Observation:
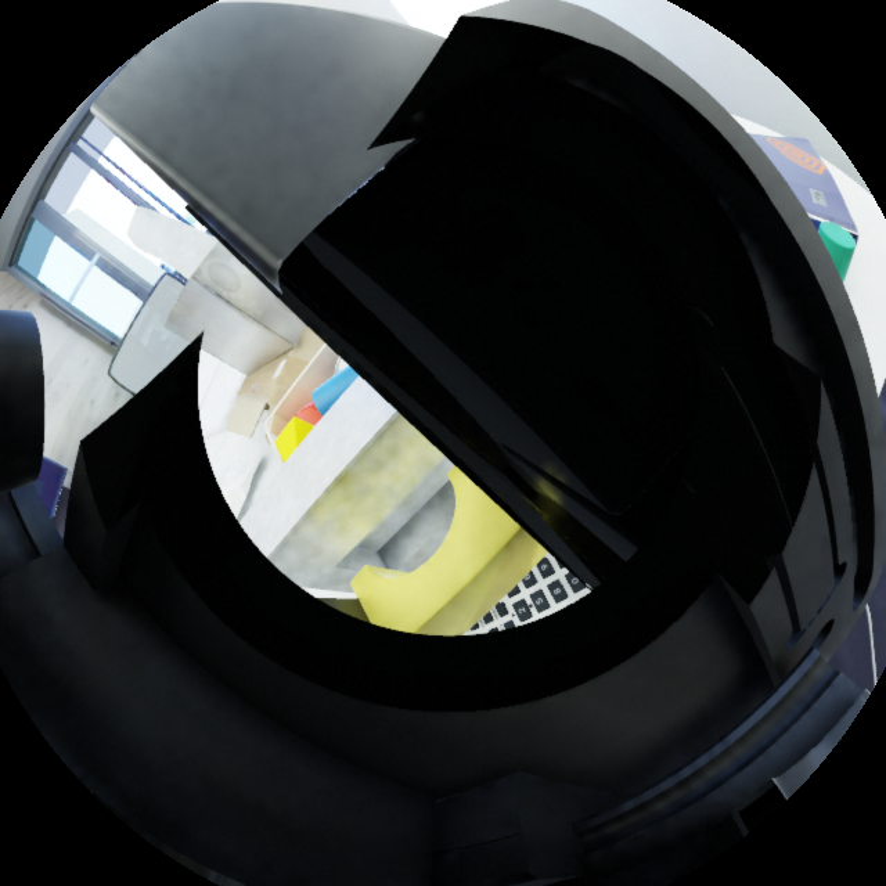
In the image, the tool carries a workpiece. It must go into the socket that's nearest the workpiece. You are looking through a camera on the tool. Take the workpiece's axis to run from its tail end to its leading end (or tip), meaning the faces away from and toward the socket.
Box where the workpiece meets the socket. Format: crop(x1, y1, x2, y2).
crop(290, 360, 580, 650)
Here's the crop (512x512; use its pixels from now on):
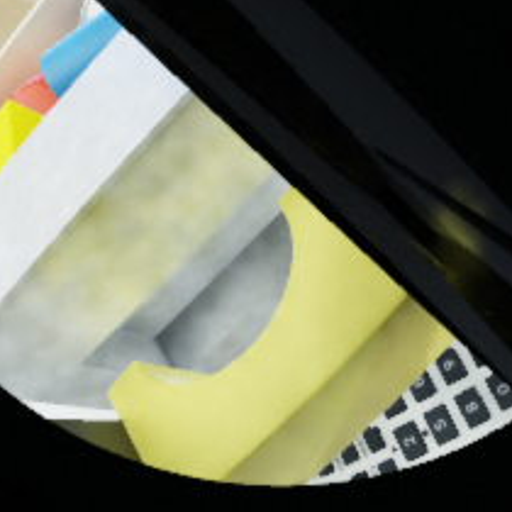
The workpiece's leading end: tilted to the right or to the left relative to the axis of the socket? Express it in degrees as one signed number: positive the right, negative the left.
0
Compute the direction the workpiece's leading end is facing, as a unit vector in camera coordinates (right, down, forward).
[-0.51, -0.52, 0.69]
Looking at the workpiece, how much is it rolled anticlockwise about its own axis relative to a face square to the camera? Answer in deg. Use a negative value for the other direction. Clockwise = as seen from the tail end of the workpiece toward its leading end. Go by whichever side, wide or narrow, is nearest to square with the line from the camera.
22
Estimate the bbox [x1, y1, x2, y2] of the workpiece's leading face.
[103, 154, 386, 405]
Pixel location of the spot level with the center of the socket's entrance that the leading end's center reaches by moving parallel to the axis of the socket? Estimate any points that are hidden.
(232, 277)
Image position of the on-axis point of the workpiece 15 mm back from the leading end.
(290, 358)
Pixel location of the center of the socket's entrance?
(232, 277)
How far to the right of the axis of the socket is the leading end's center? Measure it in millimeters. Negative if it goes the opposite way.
0
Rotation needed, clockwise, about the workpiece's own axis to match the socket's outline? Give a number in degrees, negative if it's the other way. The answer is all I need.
4
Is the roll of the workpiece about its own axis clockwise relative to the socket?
No
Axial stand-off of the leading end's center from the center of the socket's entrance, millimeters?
7 mm
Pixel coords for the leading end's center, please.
(249, 301)
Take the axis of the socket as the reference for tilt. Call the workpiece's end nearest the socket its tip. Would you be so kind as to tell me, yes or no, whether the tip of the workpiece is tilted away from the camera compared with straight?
Yes
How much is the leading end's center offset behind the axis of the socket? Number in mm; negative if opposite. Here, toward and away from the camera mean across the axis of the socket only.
0
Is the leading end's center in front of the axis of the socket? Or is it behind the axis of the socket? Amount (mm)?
0 mm
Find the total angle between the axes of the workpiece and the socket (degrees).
6
